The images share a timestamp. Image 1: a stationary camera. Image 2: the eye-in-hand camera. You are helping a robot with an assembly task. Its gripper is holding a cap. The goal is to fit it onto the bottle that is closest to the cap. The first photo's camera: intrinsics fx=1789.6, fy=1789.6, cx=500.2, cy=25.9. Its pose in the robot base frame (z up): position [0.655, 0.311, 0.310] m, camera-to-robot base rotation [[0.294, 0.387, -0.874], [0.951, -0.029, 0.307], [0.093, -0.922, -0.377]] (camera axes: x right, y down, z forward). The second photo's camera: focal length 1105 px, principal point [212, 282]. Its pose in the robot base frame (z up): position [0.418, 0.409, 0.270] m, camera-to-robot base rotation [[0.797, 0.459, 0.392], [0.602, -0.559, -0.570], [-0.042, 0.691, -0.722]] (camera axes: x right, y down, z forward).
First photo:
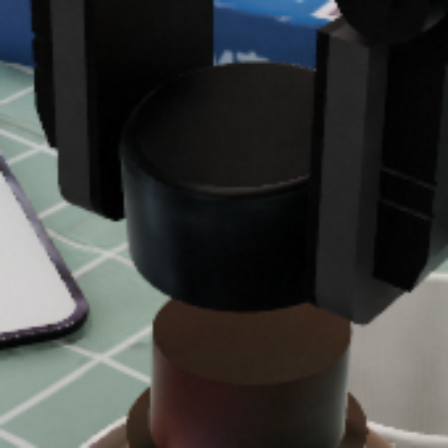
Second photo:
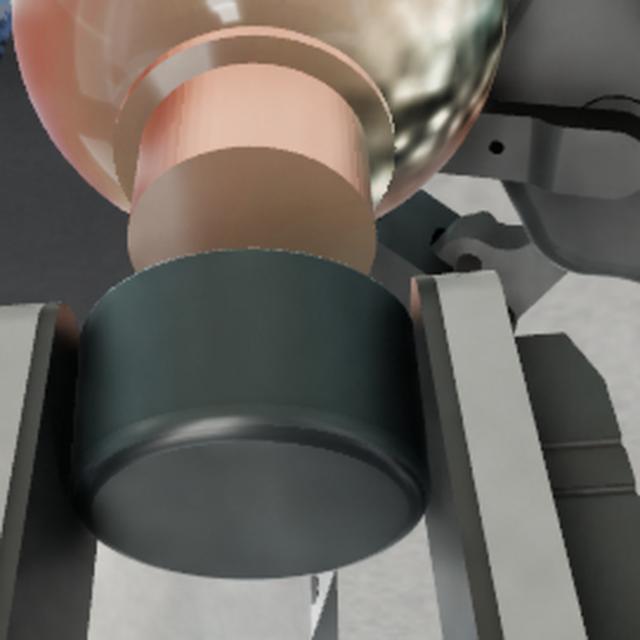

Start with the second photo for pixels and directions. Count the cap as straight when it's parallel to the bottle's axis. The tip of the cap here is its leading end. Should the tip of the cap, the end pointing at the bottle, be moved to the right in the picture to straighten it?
Yes

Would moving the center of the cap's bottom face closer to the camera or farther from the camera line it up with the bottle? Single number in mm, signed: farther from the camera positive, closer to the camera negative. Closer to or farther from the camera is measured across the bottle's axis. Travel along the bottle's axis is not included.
0

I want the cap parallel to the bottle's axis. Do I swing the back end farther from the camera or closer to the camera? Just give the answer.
closer

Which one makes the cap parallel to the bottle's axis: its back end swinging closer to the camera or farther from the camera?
closer
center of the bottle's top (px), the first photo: [252, 328]
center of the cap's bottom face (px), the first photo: [254, 233]
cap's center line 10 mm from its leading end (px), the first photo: [250, 167]
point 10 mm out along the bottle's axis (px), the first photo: [256, 259]
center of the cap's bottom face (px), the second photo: [247, 350]
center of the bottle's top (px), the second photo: [251, 247]
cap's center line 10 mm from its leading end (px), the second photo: [248, 448]
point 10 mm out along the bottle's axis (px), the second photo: [249, 318]
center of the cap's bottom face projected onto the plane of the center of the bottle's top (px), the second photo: [250, 250]
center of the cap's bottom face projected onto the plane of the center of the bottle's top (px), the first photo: [250, 329]
